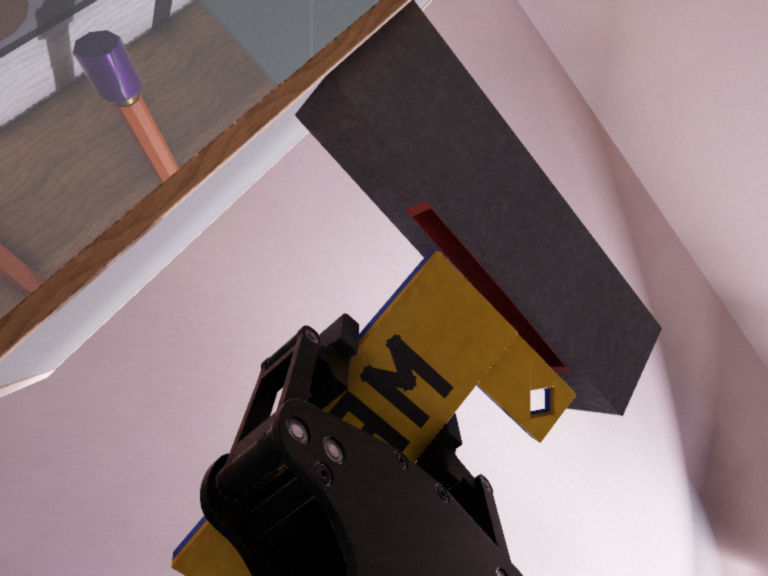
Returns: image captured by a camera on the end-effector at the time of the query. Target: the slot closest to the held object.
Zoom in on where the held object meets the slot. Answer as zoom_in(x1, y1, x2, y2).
zoom_in(310, 110, 760, 560)
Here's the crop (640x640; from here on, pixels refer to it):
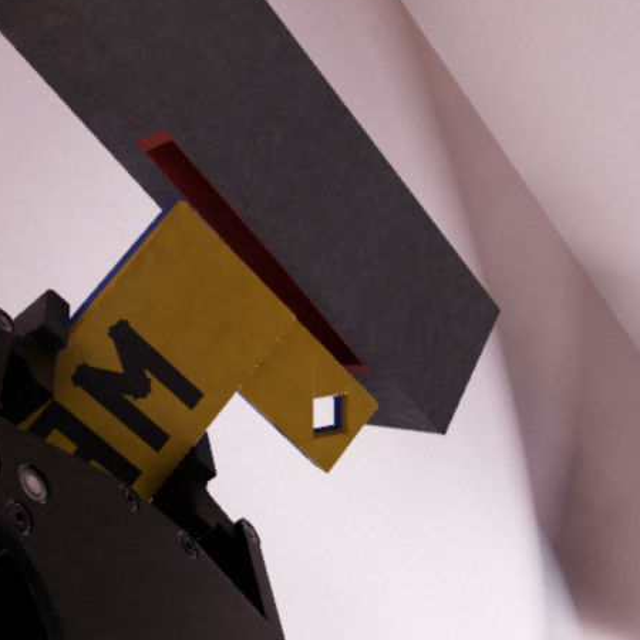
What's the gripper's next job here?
Swing the held object's rear end 6° right and 14° closer to the camera, pivoting on its leading end. Move the held object 11 mm left and 3 mm farther from the camera. Then slide it straight in.
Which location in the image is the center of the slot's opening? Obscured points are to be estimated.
(260, 262)
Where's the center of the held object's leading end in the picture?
(281, 307)
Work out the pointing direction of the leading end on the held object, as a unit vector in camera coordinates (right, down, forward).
[0.64, -0.75, 0.15]
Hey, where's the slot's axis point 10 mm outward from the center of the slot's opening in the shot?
(243, 289)
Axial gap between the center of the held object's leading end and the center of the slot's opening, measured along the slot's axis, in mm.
10 mm
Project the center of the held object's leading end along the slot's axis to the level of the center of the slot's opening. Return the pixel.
(299, 279)
